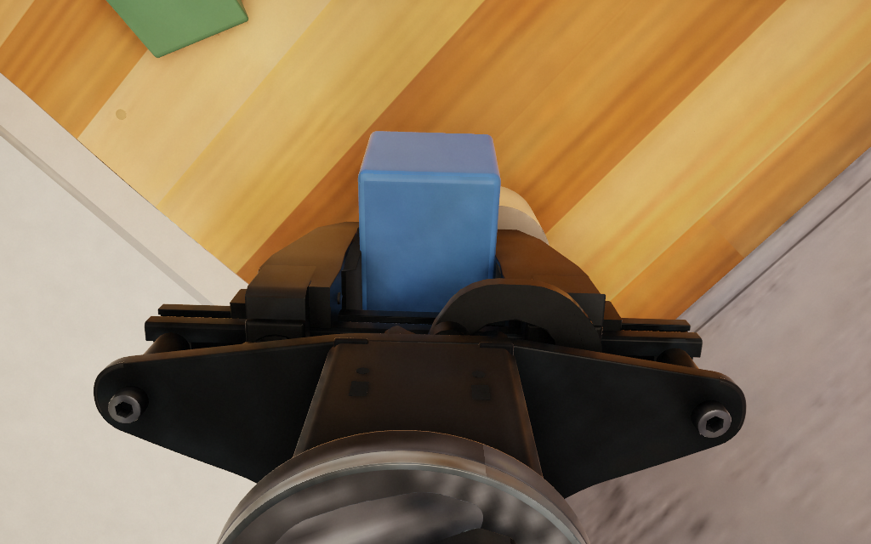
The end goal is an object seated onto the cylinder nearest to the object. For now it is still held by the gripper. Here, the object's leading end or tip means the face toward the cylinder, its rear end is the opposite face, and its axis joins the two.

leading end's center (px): (428, 247)
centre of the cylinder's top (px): (495, 259)
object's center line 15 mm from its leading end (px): (427, 274)
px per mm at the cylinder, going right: 3.9
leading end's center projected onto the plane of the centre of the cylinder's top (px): (429, 242)
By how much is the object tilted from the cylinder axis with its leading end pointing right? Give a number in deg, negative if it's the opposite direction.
+1
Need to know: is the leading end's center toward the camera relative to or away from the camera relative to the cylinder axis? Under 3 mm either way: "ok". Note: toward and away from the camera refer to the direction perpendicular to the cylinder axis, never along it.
toward
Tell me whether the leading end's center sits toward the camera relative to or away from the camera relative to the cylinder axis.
toward
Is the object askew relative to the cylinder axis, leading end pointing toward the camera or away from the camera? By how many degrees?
10° toward
